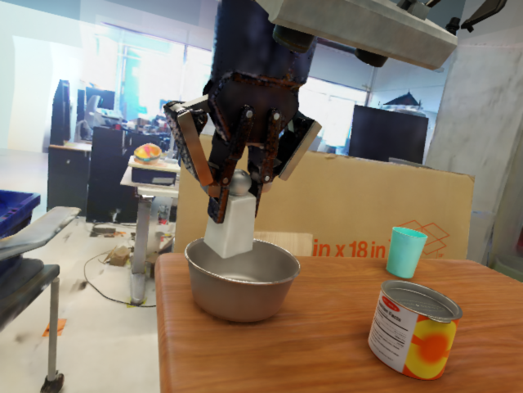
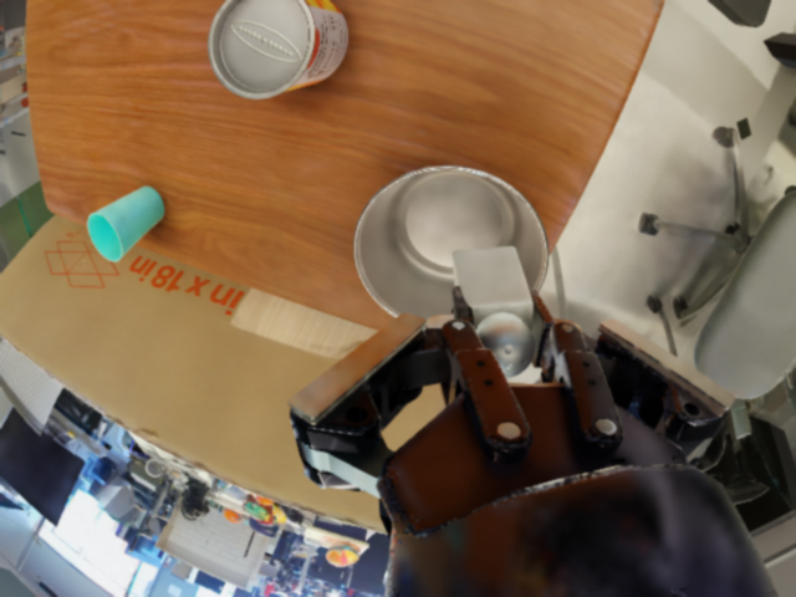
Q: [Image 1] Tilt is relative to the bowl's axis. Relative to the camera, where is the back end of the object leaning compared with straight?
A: Toward the camera

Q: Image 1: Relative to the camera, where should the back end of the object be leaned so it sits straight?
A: Away from the camera

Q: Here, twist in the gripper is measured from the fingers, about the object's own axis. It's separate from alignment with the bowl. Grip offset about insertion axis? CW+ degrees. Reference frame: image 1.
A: -8°

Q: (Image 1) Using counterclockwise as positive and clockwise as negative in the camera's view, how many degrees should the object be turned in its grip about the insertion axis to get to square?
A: -8°

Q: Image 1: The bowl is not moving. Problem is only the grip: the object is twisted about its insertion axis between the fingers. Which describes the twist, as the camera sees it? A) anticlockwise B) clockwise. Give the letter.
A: A

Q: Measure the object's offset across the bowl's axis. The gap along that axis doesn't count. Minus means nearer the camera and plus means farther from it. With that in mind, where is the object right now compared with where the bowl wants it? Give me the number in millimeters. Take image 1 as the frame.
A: -12.0 mm

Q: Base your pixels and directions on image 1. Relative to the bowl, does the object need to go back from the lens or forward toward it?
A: Back from the lens, 12.0 mm.

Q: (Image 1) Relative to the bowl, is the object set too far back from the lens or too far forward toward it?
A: Too far forward toward the lens, 12.0 mm.

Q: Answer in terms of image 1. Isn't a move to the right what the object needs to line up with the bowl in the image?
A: Yes

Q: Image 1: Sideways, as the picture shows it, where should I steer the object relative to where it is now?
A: Further right

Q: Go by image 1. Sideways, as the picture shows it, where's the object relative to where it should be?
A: Too far left
